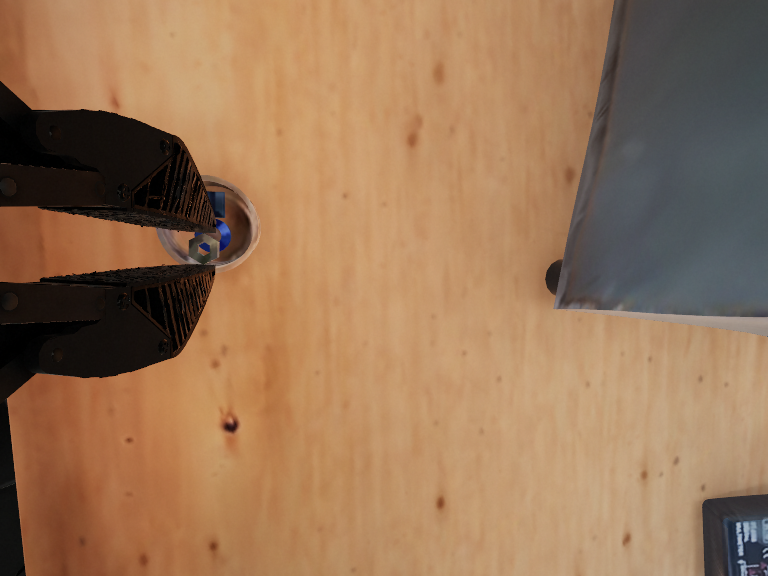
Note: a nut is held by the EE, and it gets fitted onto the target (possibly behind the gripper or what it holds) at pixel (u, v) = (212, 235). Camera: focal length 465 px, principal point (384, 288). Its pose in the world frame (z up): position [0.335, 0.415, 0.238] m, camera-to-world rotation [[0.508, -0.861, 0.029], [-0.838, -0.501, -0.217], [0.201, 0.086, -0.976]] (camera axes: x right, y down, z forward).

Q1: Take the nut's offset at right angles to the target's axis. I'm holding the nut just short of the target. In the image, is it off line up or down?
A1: down
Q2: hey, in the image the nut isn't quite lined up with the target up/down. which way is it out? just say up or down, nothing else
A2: down
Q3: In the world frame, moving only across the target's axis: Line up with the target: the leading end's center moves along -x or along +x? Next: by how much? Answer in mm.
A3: 5.0 mm +x
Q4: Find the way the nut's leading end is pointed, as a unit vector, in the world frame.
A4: [0.00, -0.01, -1.00]
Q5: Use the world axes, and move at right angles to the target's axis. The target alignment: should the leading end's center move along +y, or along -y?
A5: +y
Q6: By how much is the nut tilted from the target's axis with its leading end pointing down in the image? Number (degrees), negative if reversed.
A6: 0
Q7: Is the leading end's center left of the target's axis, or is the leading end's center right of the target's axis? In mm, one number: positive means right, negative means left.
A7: +0.5
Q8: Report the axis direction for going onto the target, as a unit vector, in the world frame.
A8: [0.00, 0.00, -1.00]
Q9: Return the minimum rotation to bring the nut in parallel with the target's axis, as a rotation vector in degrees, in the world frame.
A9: [1, 0, 0]
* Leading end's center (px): (205, 248)
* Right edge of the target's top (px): (230, 235)
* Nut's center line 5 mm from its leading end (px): (203, 248)
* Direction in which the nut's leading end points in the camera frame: [-0.19, -0.08, 0.98]
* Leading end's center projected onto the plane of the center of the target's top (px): (213, 248)
